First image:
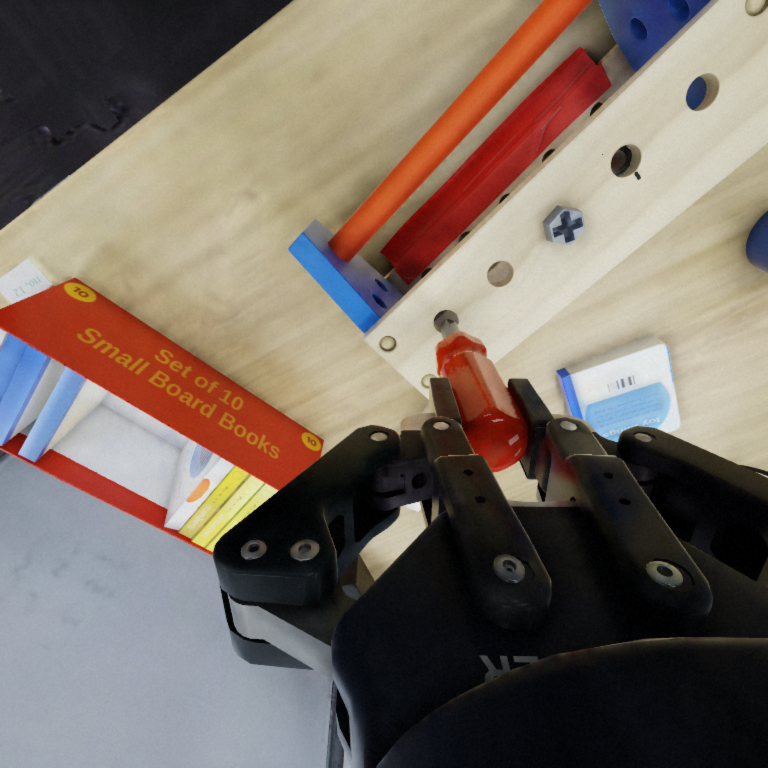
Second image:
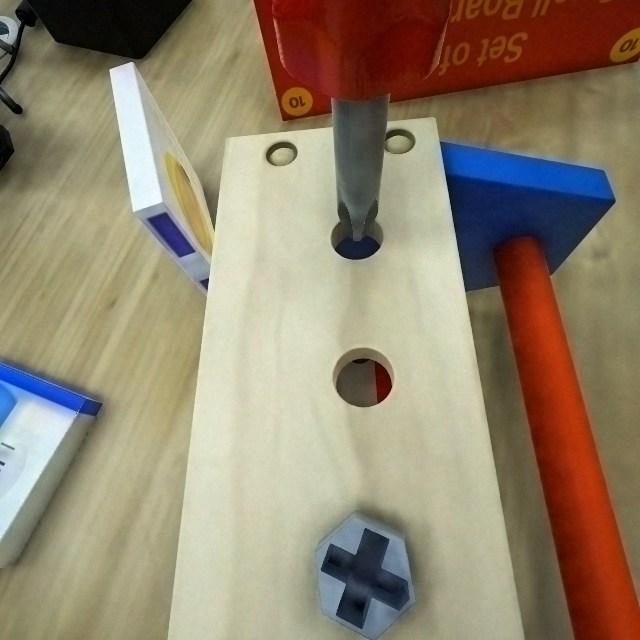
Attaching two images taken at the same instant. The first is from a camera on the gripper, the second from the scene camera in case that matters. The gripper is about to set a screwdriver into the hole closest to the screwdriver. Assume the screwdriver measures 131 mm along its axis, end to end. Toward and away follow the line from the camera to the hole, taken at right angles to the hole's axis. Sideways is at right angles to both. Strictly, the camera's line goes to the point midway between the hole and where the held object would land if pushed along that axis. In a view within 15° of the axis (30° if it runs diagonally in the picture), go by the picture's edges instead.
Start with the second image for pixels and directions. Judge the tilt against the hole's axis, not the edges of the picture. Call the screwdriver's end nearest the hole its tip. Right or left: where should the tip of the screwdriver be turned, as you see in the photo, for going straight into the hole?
right

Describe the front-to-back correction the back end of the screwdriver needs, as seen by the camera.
Leaning away from the camera
